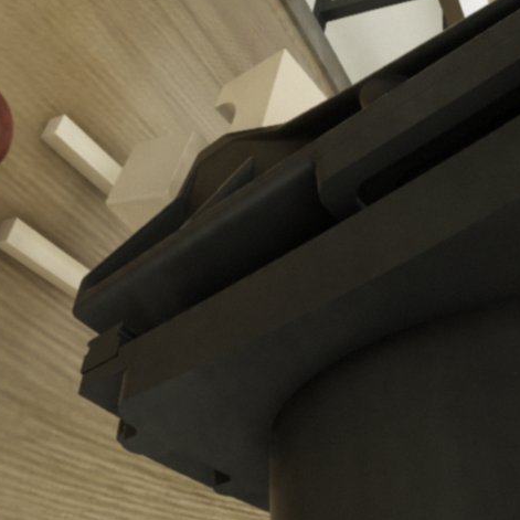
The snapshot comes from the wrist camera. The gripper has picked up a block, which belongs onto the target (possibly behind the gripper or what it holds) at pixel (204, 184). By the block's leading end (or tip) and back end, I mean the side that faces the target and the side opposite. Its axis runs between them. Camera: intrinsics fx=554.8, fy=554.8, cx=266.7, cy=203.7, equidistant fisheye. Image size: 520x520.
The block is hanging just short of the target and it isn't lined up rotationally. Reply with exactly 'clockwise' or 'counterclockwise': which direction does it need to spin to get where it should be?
counterclockwise
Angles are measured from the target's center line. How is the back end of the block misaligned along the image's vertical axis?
Tilted up
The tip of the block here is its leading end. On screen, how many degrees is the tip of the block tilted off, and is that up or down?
14°, down
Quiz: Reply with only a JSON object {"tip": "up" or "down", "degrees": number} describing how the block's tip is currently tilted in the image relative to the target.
{"tip": "down", "degrees": 14}
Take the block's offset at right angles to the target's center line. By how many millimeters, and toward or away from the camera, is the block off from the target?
1.5 mm away from the camera.
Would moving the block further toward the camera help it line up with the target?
Yes
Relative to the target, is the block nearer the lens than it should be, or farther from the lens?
Farther
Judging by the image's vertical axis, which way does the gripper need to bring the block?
Down
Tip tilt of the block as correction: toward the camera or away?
As correction, the tip should be tilted 2° toward the camera.
